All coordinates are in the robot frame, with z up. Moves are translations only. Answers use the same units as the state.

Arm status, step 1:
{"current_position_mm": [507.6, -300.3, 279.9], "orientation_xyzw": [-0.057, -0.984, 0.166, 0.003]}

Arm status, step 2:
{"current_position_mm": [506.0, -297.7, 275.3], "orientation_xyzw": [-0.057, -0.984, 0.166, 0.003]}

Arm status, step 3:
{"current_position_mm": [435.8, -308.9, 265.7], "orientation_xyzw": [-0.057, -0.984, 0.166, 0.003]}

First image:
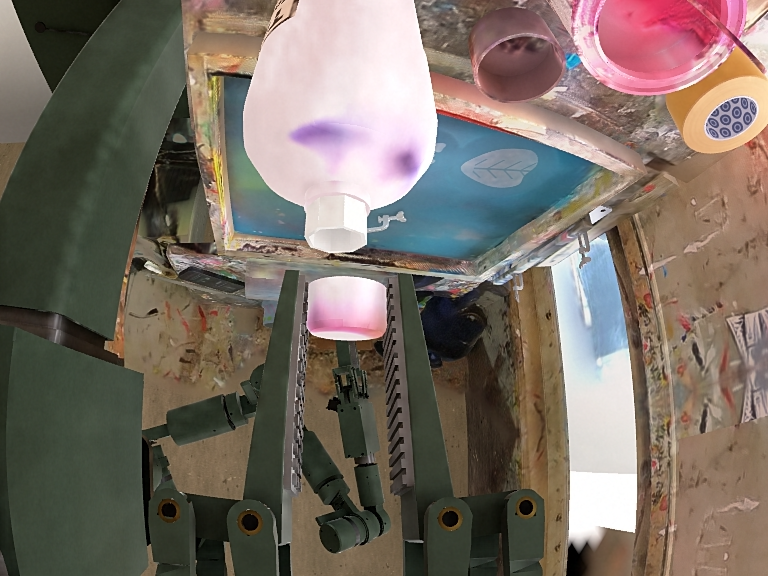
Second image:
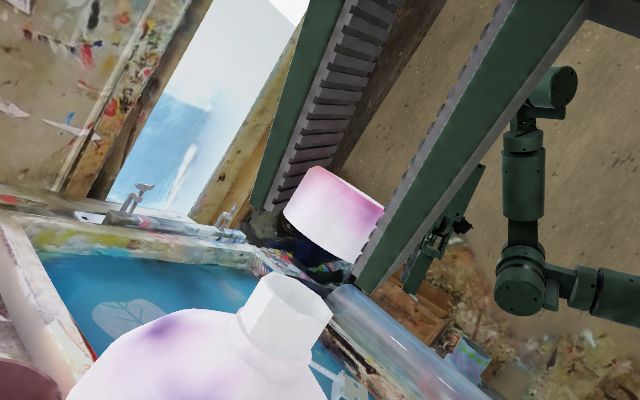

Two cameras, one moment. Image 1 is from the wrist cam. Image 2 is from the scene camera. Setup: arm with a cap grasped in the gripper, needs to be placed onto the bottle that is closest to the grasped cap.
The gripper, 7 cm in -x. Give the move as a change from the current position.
[-70.0, 0.0, 0.0]
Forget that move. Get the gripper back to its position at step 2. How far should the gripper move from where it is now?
[70.2, 11.2, 9.6]
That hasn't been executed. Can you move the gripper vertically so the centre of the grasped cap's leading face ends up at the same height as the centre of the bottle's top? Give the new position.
[435.8, -308.9, 249.0]
